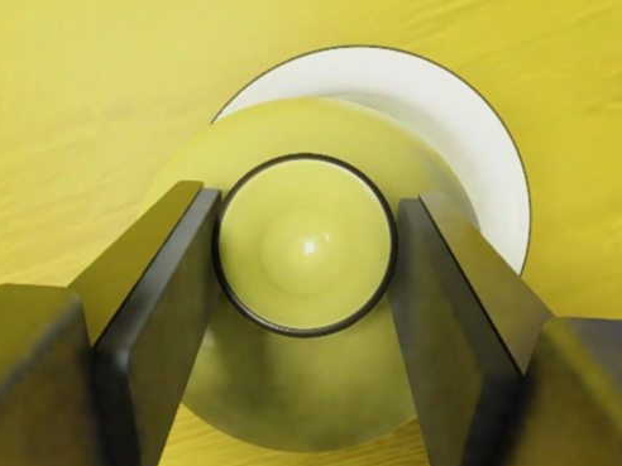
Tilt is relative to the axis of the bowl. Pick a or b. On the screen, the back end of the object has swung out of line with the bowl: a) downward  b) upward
b
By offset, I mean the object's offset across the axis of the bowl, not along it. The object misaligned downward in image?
Yes
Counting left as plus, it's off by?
12.5 mm
